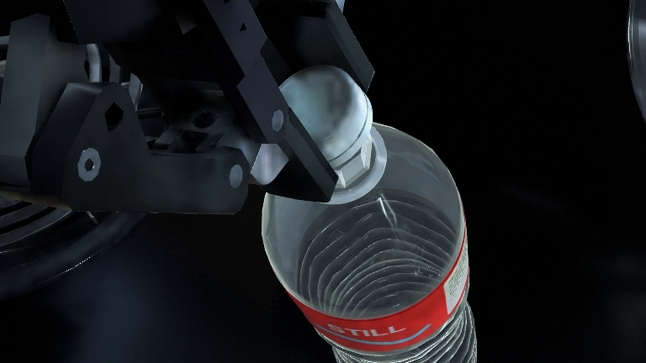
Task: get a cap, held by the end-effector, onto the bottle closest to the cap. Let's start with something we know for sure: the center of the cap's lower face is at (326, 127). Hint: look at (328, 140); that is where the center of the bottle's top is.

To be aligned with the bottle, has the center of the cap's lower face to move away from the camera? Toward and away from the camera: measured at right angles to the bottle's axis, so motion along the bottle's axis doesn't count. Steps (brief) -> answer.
Bottom at (326, 127), bottle at (328, 140)
Gap along the axis ≈ 5.2 mm
Pushed straight on, it lands at (330, 137)
Its miss has a component of 2.6 px away from the camera
Scale that way ≈ 2.99 px/mm
Offset = 2.6 / 2.99 = 0.9 mm
=> no
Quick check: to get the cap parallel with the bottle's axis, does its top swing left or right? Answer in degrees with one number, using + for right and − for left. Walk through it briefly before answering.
Bottom at (326, 127)
10 mm back along its center line: (311, 107)
If it were straight, that would be at (319, 107)
The difference has a component of 8.4 px left
At about 3.76 px/mm, that's 8.4 / 3.76 = 2.2 mm
Its top leans asin(2.2 / 10) = 13° that way, so its bottom points right
=> 13
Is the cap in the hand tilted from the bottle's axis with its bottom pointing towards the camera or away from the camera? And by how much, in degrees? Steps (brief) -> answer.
Bottom at (326, 127)
10 mm back along its center line: (311, 107)
If it were straight, that would be at (319, 107)
The difference has a component of 3.4 px away from the camera
At about 3.07 px/mm, that's 3.4 / 3.07 = 1.1 mm
Its top leans asin(1.1 / 10) = 6° that way, so its bottom points towards the camera
=> towards, 6°
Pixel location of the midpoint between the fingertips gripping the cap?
(322, 134)
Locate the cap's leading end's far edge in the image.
(315, 91)
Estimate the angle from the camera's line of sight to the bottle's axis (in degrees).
33°
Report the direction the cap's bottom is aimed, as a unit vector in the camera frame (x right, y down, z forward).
[0.42, 0.48, 0.77]
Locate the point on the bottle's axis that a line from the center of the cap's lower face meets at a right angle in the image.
(325, 131)
